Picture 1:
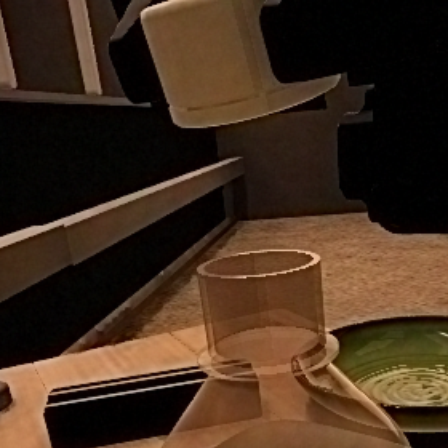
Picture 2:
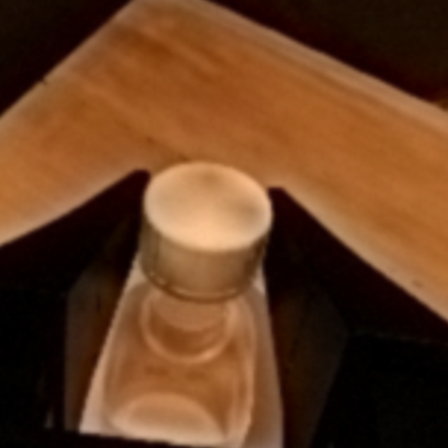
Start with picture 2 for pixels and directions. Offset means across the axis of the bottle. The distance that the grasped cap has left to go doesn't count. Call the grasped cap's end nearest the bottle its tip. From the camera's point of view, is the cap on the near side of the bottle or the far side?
The near side.

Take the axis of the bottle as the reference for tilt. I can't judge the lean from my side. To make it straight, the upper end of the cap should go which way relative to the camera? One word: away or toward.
toward
